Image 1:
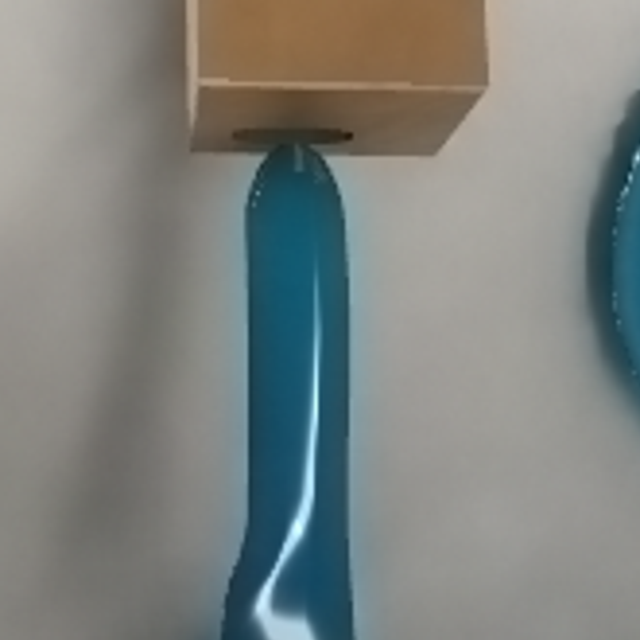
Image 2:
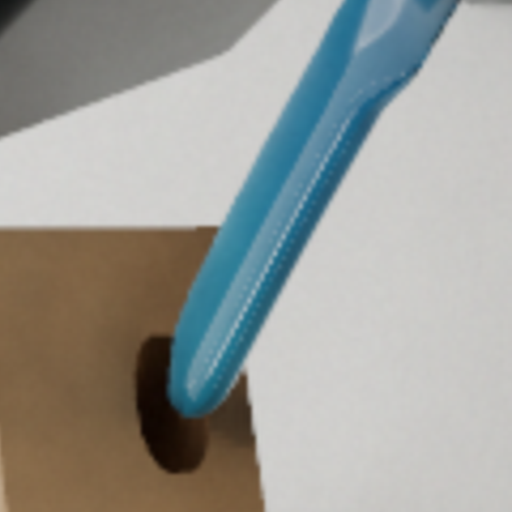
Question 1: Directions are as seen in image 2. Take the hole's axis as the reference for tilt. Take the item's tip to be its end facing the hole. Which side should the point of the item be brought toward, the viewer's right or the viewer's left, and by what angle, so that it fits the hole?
The viewer's right, 11°
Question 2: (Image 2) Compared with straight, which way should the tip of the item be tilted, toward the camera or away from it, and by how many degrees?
Away from the camera, 4°
